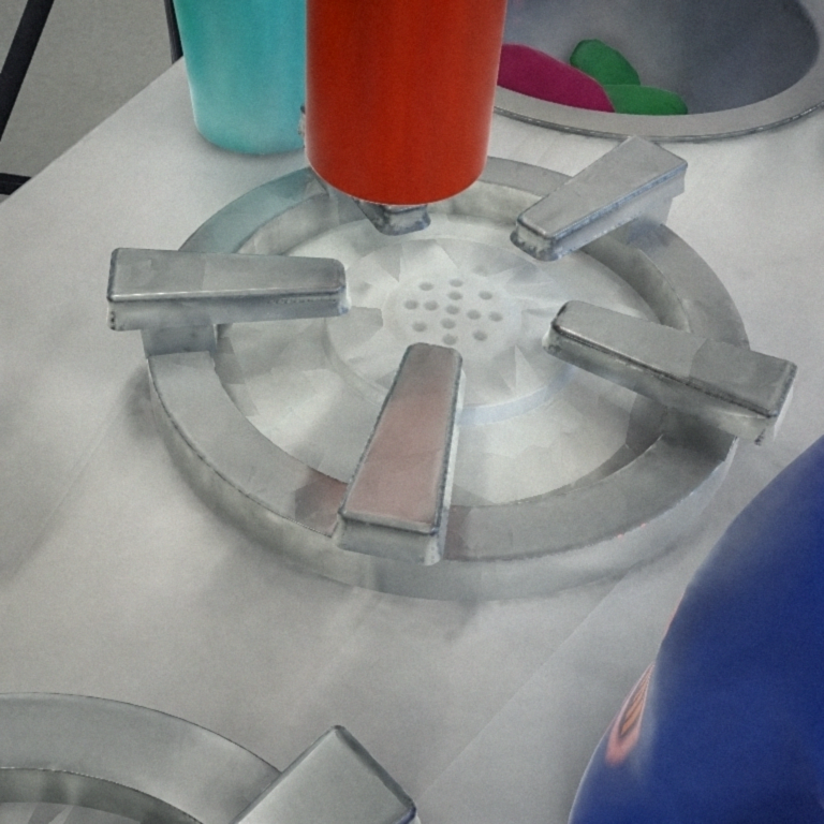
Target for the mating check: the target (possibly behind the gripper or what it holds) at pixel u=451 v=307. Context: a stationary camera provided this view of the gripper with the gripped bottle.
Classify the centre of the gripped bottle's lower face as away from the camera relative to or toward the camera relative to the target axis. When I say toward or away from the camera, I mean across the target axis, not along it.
Away
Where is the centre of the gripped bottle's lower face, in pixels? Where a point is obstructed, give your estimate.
[395, 154]
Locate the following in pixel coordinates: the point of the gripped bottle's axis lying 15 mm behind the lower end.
[400, 84]
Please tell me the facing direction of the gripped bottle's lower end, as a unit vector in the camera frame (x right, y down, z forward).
[-0.07, 0.68, 0.73]
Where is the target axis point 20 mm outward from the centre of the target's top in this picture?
[458, 232]
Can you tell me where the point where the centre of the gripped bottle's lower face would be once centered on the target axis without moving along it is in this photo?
[465, 172]
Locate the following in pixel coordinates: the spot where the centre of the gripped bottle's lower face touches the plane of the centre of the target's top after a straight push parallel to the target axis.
[389, 290]
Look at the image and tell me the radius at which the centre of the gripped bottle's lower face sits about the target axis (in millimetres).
14.4
